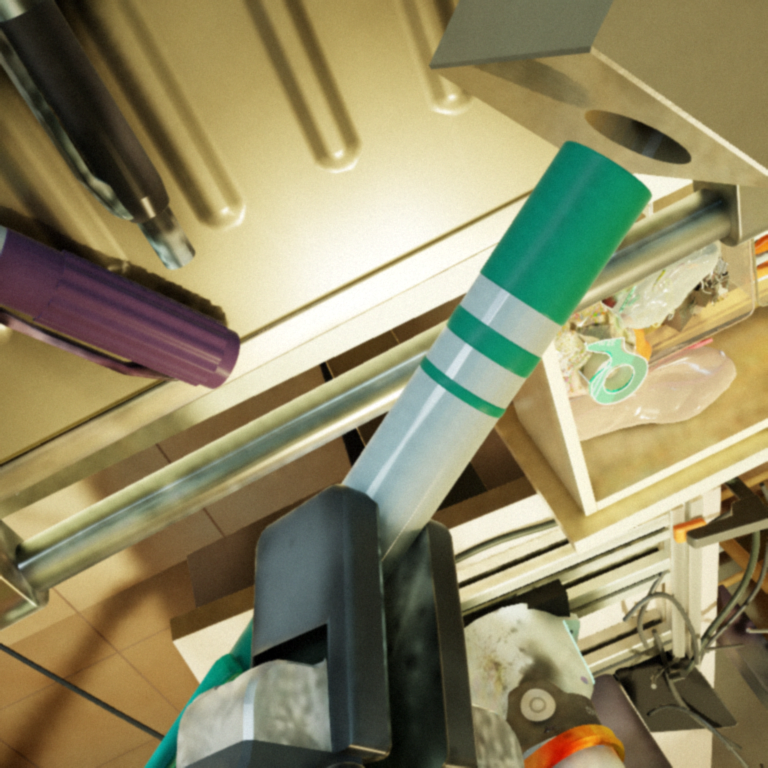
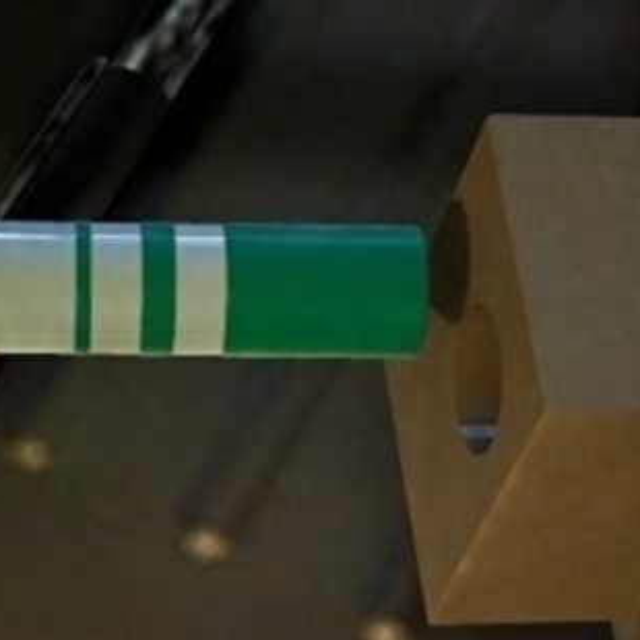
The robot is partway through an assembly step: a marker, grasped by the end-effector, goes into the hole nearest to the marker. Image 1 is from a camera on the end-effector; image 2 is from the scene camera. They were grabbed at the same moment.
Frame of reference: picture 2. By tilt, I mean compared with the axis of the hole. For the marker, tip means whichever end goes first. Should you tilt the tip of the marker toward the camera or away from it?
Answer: away
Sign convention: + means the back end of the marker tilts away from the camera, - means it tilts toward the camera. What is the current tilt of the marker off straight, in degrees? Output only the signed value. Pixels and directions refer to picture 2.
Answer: +8.0
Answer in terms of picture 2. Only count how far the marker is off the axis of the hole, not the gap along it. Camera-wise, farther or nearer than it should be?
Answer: Nearer
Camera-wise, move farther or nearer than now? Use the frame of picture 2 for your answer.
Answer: Farther
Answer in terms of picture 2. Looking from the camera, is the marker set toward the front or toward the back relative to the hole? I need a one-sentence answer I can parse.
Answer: It is set toward the front.
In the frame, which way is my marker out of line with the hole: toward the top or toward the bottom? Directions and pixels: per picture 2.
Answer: top
